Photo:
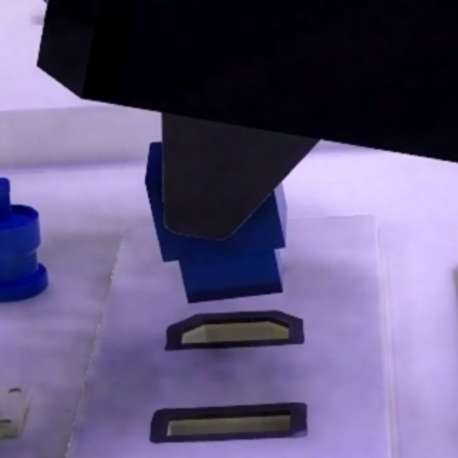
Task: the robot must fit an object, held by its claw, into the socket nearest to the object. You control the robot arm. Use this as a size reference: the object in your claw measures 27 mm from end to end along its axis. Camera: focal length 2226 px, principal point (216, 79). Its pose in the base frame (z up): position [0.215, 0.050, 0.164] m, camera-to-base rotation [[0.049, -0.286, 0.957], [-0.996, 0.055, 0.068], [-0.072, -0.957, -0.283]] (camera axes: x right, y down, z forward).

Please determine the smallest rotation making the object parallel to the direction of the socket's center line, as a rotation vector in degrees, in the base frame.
[5, 14, 0]
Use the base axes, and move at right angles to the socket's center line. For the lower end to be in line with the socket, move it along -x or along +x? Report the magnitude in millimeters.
0 mm
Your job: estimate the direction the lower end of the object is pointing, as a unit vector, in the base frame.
[0.24, -0.09, -0.97]
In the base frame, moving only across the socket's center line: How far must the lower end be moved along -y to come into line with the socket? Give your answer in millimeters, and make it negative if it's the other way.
-1
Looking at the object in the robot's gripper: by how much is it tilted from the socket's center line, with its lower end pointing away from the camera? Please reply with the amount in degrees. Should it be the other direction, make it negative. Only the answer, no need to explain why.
13
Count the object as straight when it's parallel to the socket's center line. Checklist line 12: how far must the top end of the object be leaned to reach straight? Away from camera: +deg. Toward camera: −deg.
13°
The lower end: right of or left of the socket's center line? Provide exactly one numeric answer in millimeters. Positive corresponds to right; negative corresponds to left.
1
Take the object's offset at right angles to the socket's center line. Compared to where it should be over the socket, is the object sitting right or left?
right
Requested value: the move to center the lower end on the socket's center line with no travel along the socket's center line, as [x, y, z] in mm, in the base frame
[0.0, 0.7, 0.0]
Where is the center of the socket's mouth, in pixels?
(235, 329)
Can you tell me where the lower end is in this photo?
(236, 284)
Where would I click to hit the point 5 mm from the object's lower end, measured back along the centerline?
(231, 260)
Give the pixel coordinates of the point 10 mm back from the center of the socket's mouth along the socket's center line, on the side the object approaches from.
(231, 275)
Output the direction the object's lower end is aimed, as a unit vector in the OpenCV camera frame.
[0.18, 0.85, 0.49]
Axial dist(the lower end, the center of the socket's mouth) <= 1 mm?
no
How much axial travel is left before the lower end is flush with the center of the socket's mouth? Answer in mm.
8 mm
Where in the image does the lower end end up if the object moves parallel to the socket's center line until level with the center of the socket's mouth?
(239, 329)
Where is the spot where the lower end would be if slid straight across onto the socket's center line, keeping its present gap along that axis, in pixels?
(232, 284)
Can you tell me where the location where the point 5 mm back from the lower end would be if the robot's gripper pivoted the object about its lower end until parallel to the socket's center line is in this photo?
(234, 257)
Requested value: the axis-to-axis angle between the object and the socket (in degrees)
15
